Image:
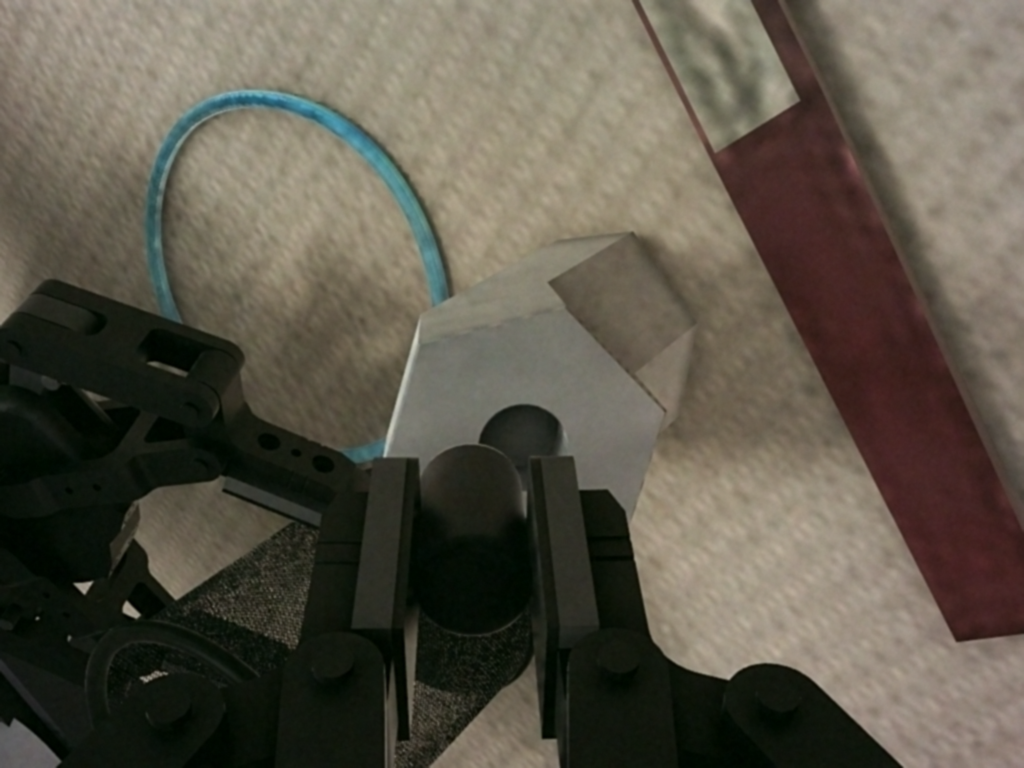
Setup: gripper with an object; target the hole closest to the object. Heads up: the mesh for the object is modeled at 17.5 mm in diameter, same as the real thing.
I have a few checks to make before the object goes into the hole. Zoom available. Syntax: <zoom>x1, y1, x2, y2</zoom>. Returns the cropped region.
<zoom>260, 270, 650, 660</zoom>
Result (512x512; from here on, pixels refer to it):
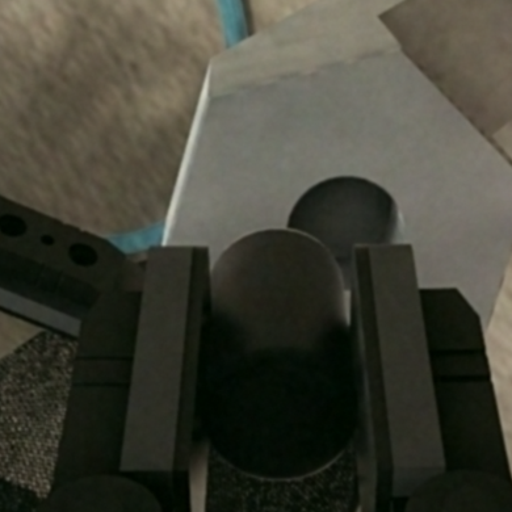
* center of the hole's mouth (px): [345, 233]
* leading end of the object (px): [275, 282]
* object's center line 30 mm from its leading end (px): [281, 414]
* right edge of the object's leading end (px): [342, 281]
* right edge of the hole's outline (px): [404, 232]
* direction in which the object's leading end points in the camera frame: [-0.05, -0.41, 0.91]
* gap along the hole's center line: 35 mm
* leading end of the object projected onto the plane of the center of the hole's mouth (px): [269, 216]
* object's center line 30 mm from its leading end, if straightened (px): [283, 360]

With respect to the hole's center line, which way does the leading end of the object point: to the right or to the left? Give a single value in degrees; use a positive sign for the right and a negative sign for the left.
0

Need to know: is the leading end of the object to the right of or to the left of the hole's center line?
left

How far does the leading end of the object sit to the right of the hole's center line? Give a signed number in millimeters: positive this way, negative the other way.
-12

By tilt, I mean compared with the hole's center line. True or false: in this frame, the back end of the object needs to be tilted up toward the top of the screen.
True

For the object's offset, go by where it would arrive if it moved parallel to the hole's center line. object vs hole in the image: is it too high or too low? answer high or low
high
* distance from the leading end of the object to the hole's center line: 12 mm
